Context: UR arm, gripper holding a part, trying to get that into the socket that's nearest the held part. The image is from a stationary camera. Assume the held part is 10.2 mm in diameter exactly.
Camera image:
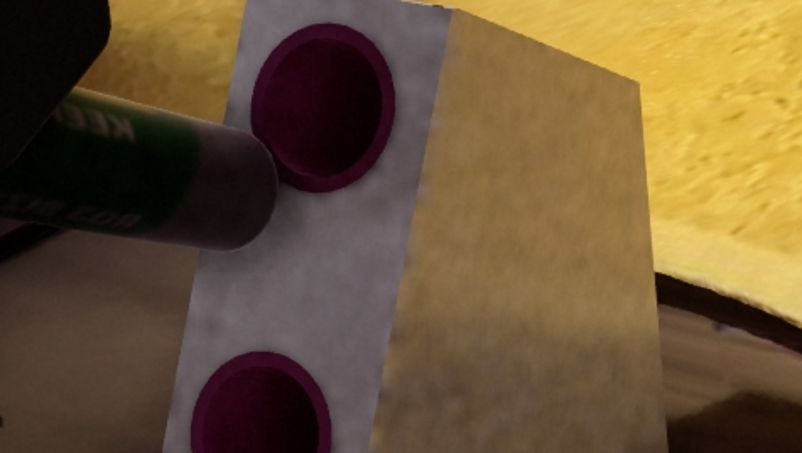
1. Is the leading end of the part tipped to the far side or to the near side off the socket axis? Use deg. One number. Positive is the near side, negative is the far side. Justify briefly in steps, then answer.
If it were straight, the part would be seen about 38° from end-on
It's seen about 38° from end-on
Its rear end leans 38 - 38 = 0°
Answer: 0
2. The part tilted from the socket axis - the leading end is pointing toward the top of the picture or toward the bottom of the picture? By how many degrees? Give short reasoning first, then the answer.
Leading end at [230, 191]
20 mm back along its center line: [52, 154]
If it were straight, that would be at [51, 158]
The difference has a component of 4.5 px toward the top of the picture
At about 13.86 px/mm, that's 4.5 / 13.86 = 0.3 mm
Its rear end leans asin(0.3 / 20) = 1° that way, so its leading end points toward the bottom of the picture
Answer: down, 1 deg
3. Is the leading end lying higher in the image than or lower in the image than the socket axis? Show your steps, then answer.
Leading end at [230, 191], socket at [321, 107]
Gap along the axis ≈ 5.3 mm
Pushed straight in, it lands at [270, 198]
Its miss has a component of 99.9 px toward the bottom of the picture
Scale that way ≈ 11.77 px/mm
Offset = 99.9 / 11.77 = 8.5 mm
Answer: lower
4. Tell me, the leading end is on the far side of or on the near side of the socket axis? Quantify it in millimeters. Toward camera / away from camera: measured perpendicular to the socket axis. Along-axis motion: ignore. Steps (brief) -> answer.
Leading end at [230, 191], socket at [321, 107]
Gap along the axis ≈ 5.3 mm
Pushed straight in, it lands at [270, 198]
Its miss has a component of 31.5 px to the far side
Scale that way ≈ 9.86 px/mm
Offset = 31.5 / 9.86 = 3.2 mm
Answer: far side, 3.2 mm
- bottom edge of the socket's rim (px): [307, 176]
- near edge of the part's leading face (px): [281, 203]
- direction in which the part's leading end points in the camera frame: [0.33, 0.04, 0.94]
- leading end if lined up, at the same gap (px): [283, 97]
